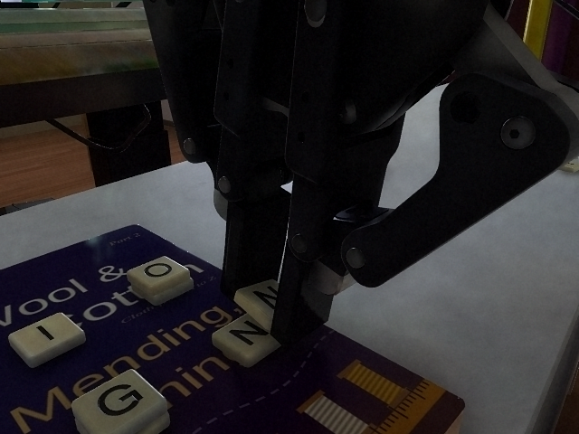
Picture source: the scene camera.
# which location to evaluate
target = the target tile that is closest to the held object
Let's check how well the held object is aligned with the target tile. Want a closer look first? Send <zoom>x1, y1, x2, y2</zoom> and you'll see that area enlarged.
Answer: <zoom>200, 250, 360, 410</zoom>
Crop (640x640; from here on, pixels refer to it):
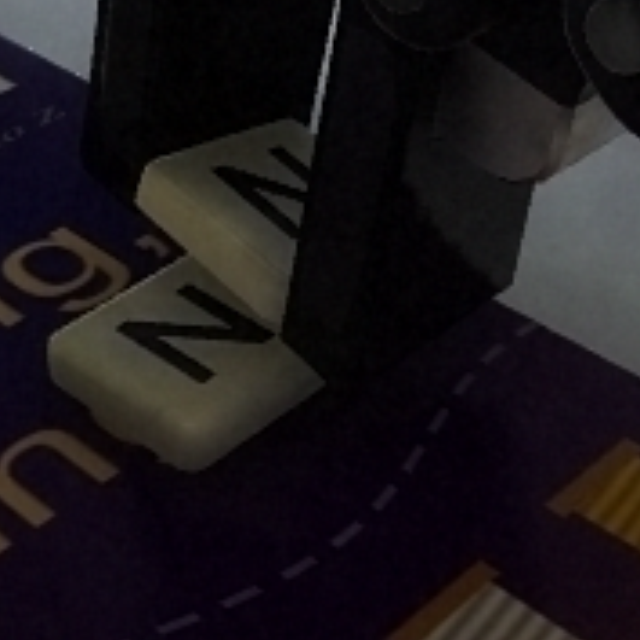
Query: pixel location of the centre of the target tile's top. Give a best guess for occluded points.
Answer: (196, 331)
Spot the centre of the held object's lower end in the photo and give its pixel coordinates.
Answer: (276, 231)
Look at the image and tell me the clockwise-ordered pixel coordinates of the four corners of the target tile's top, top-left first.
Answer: (37, 336), (201, 239), (354, 326), (189, 438)
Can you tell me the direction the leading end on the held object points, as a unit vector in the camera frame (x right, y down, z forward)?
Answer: [-0.27, 0.88, 0.40]
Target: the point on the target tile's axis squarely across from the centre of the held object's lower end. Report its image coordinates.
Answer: (193, 279)
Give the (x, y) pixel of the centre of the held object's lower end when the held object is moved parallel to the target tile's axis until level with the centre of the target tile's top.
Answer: (277, 281)
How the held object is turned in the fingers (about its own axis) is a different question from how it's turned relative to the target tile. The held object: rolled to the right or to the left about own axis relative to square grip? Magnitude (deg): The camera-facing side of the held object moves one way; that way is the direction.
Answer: 1° right
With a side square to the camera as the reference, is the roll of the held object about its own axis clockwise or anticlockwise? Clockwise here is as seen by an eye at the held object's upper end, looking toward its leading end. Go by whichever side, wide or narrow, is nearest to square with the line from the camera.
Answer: clockwise
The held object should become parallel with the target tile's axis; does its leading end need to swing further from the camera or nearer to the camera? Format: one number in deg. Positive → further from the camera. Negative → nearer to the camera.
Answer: -2
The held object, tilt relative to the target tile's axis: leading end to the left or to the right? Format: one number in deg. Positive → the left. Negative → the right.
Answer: +16
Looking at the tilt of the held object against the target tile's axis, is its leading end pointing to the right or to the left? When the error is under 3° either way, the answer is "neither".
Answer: left
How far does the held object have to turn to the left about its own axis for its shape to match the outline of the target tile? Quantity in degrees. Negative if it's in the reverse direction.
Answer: -1
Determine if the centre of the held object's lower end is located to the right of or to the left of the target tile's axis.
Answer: right
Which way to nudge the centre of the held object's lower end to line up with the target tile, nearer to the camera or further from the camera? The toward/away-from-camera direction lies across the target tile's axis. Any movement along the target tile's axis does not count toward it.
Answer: nearer
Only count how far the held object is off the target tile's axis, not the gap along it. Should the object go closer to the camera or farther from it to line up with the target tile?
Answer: Closer
